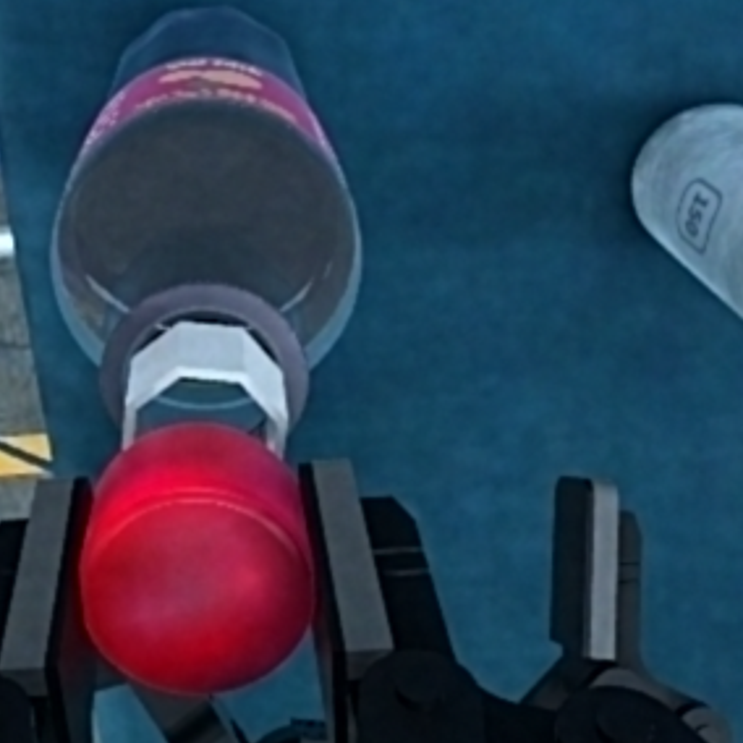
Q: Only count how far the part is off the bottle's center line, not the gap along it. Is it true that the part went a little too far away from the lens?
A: Yes

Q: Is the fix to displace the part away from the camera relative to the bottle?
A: No

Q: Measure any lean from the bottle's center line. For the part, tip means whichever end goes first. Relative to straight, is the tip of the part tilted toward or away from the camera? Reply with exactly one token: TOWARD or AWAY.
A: AWAY

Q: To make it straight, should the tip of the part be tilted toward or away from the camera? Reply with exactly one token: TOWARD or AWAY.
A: TOWARD

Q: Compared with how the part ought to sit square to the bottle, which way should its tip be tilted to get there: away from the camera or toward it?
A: Toward it
